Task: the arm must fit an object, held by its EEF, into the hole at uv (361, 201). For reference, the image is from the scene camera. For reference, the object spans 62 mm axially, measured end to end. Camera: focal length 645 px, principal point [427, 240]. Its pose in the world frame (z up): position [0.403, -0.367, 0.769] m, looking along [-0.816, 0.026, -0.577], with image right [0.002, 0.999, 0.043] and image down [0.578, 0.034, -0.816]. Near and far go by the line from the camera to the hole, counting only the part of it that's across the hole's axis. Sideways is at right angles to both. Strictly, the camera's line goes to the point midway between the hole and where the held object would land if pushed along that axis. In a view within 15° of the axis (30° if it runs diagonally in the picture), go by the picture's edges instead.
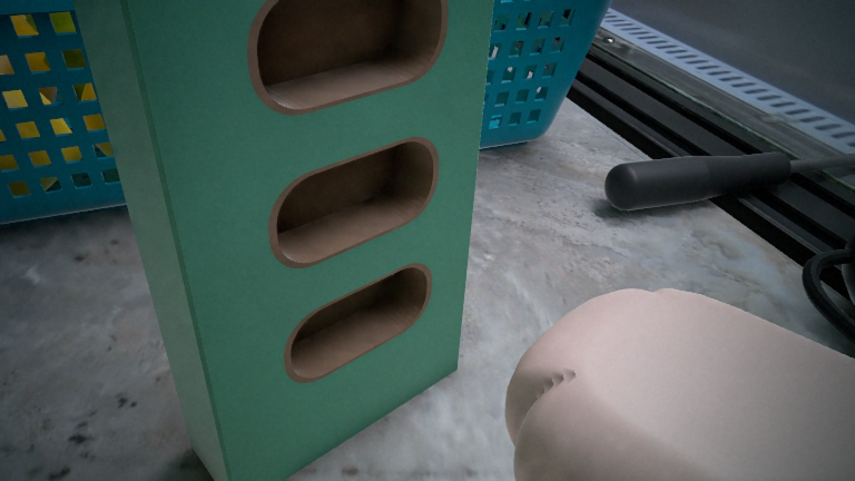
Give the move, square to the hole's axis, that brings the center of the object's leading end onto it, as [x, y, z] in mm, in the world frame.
[-8.5, 9.7, -10.0]
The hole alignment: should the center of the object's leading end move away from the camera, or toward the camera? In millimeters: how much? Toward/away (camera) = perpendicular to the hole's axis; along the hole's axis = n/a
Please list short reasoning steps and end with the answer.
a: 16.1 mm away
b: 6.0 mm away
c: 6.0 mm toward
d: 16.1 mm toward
Leading end at [541, 350], hole at [361, 201]
Gap along the axis ≈ 61.2 mm
Pushed straight in, it lands at [308, 179]
Its miss has a component of 55.7 px toward the camera
Scale that way ≈ 3.46 px/mm
Offset = 55.7 / 3.46 = 16.1 mm
So: a
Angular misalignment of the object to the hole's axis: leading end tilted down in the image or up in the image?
down
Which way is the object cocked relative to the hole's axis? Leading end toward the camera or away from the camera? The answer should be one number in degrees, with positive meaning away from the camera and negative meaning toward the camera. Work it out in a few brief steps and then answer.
If it were straight, the object would be seen about 67° from end-on
It's seen about 68° from end-on
Its rear end leans 68 - 67 = 1° away from the camera, so its leading end points toward the camera
So: -1
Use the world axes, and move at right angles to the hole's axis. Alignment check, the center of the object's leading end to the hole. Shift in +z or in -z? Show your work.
Move down in the image ≈ -2.8 mm, along [0.48, -0.56, -0.68]
Move away from the camera ≈ 16.1 mm, along [-0.44, 0.51, -0.74]
z: -2.8 × -0.68 + 16.1 × -0.74 = -10.0 mm
So: -z
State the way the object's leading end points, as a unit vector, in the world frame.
[-0.69, -0.72, -0.06]
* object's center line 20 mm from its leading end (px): [673, 426]
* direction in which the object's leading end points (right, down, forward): [-0.73, -0.38, 0.57]
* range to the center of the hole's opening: 14.3 cm
